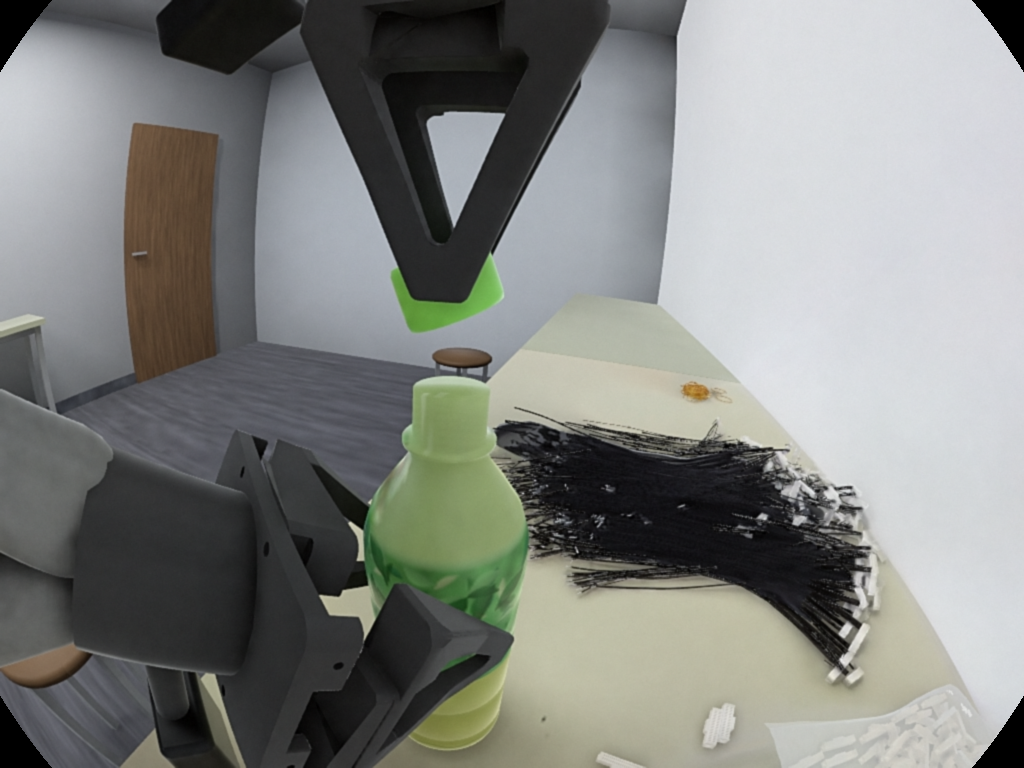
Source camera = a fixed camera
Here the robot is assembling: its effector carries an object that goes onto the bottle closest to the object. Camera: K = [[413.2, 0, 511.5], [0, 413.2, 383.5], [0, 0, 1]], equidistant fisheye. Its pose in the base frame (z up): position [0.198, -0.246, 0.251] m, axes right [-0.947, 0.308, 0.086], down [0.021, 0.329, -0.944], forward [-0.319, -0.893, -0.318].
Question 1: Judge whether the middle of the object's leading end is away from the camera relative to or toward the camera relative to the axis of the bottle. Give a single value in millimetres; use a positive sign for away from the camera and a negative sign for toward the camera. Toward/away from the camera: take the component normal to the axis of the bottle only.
-0.2

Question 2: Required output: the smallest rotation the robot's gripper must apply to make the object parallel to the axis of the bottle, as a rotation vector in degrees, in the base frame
[-4, -23, 0]

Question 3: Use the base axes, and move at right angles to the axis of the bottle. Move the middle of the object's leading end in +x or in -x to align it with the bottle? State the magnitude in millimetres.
+x, 0.4 mm

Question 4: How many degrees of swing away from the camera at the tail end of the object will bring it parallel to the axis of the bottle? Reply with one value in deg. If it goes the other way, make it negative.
1

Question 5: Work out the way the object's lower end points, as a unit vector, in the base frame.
[-0.40, 0.06, -0.92]

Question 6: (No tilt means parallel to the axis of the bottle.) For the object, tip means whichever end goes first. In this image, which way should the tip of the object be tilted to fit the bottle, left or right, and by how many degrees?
Left, 24 degrees
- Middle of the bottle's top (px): (451, 387)
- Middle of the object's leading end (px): (457, 312)
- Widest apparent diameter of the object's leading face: 102 px
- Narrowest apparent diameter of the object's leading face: 17 px
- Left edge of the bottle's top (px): (412, 385)
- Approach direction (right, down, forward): [-0.09, 0.94, 0.32]
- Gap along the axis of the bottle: 23.7 mm
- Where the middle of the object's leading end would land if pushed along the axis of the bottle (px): (453, 387)
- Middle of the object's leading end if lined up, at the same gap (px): (455, 312)
